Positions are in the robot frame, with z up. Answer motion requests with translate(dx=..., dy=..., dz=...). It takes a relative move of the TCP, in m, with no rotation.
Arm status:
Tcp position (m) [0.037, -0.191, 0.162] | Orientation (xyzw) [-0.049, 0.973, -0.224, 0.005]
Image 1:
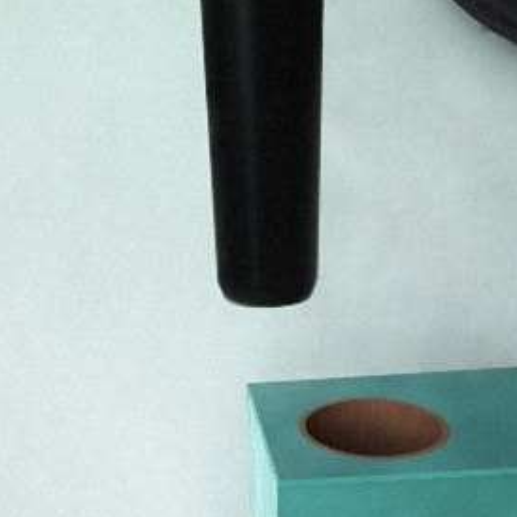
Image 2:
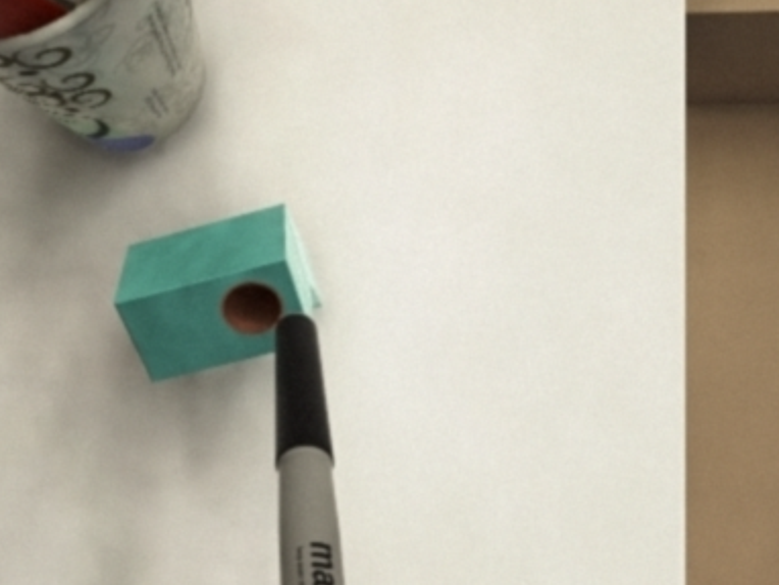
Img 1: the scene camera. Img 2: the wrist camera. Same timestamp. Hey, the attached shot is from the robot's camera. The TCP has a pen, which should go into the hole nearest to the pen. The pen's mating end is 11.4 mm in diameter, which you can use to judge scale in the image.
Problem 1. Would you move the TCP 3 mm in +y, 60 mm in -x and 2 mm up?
translate(dx=-0.060, dy=0.003, dz=0.002)

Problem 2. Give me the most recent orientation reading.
[-0.049, 0.973, -0.224, 0.005]
